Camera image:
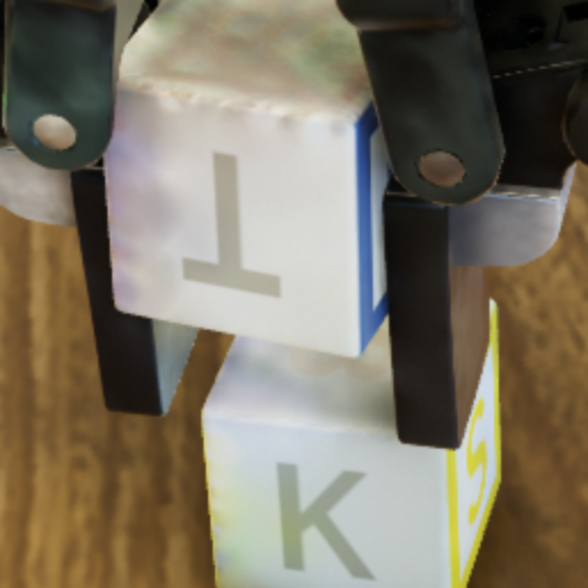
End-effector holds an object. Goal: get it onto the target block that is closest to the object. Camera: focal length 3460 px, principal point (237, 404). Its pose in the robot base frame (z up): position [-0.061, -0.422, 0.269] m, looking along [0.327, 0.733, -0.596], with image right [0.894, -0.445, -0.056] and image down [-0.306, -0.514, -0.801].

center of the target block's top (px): (351, 351)
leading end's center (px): (284, 266)
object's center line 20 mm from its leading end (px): (278, 116)
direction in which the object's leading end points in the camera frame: [0.04, 0.80, 0.60]
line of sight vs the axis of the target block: 54°
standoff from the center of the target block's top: 18.9 mm
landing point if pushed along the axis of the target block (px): (292, 400)

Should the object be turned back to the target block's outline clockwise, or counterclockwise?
counterclockwise

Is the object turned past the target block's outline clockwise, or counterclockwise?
clockwise

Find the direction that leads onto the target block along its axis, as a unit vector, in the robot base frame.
[0.00, 0.00, -1.00]

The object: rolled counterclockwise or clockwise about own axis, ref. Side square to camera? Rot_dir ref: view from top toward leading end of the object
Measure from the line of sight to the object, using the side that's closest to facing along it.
clockwise

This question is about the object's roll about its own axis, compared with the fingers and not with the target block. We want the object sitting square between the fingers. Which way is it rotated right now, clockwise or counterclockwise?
Right now it's rotated clockwise, by 9°.

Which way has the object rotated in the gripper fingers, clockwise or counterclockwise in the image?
Clockwise

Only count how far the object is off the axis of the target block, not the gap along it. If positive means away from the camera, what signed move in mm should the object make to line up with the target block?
+9.0 mm

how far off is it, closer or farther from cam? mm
closer, 9.0 mm

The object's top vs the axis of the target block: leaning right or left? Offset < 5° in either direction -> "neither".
neither

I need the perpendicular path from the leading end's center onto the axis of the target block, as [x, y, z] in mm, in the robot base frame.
[10.4, 4.9, 0.0]

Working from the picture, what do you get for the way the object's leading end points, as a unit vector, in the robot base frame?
[-0.01, 0.01, -1.00]

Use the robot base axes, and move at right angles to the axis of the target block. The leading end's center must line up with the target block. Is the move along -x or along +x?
+x
